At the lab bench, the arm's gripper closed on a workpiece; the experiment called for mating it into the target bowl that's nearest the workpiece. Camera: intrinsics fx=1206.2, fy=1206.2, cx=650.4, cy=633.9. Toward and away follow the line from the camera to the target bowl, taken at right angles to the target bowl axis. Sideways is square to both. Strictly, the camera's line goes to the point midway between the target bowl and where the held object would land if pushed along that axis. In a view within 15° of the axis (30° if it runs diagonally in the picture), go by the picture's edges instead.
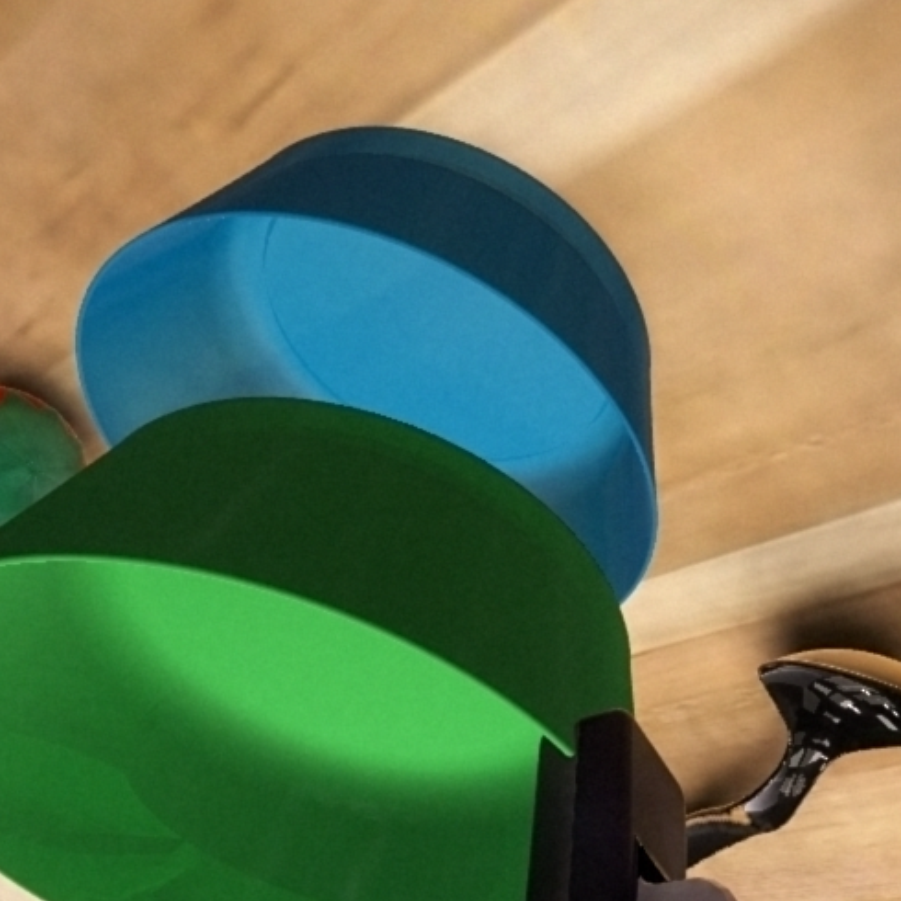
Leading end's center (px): [365, 612]
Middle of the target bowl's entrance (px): [369, 470]
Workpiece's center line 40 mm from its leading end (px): [282, 797]
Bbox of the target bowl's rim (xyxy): [83, 215, 649, 645]
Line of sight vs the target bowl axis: 52°
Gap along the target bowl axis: 39.1 mm
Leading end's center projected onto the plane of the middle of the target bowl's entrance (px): [435, 458]
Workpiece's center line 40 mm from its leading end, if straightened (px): [276, 807]
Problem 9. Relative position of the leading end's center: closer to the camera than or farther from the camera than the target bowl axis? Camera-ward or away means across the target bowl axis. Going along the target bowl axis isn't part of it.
Closer
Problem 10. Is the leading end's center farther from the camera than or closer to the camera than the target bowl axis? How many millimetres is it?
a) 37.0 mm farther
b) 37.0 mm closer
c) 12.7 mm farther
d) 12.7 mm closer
d
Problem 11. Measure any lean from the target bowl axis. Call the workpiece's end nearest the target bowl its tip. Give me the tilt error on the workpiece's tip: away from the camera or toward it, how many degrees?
Away from the camera, 6°
